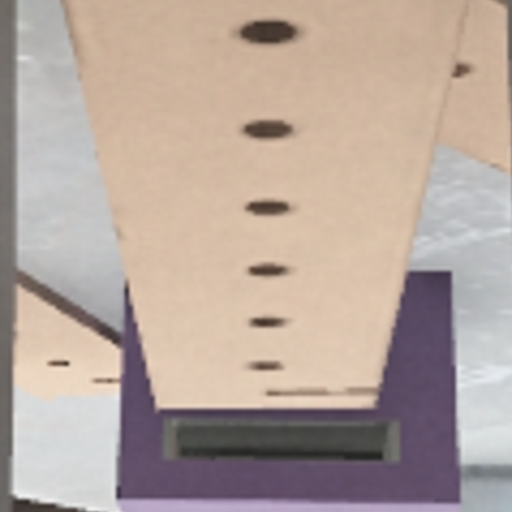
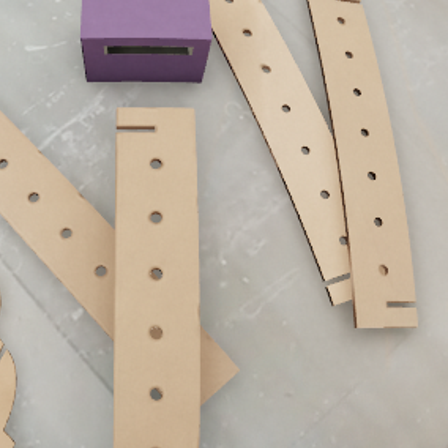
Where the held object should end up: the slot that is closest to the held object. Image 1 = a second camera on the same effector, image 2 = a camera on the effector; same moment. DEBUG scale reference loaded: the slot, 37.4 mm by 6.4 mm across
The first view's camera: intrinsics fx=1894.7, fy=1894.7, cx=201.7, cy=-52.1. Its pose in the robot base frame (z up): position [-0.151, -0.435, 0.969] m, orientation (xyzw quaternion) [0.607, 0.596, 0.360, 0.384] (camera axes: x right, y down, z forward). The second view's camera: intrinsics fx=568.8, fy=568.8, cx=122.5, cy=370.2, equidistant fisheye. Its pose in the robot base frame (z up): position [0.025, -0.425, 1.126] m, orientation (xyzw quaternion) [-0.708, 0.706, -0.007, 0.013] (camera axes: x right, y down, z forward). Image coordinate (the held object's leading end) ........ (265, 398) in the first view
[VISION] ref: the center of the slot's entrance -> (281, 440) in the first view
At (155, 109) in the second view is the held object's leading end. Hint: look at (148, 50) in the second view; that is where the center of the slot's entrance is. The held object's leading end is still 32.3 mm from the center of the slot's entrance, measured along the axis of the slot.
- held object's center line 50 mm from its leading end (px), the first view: (265, 313)
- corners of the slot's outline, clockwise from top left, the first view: (172, 419), (389, 422), (390, 460), (171, 457)
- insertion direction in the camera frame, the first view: [0.04, 0.45, 0.89]
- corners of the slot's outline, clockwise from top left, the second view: (107, 46), (190, 47), (188, 54), (107, 53)
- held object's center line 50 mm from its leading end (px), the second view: (156, 215)
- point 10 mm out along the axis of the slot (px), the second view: (148, 67)
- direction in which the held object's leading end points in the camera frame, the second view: [0.01, -1.00, 0.04]
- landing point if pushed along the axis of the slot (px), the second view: (153, 49)
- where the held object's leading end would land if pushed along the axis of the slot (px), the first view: (266, 442)

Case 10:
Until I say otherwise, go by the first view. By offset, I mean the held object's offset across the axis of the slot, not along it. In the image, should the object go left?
No

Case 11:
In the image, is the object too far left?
Yes

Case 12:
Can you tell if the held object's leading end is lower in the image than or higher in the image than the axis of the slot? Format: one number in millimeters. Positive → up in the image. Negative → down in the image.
0

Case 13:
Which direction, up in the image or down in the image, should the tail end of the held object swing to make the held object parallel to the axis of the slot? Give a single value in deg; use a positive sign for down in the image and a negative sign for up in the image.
-1

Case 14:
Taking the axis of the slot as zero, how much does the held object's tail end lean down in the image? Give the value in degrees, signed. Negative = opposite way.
+1

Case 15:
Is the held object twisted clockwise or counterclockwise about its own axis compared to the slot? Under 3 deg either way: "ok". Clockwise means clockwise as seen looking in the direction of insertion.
ok

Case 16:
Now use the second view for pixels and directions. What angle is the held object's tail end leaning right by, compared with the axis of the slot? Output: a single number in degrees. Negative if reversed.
0

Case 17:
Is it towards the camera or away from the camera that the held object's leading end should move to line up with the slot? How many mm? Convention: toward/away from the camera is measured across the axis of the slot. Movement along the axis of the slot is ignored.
0 mm

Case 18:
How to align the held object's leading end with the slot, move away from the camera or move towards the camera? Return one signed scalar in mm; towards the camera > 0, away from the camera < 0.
0
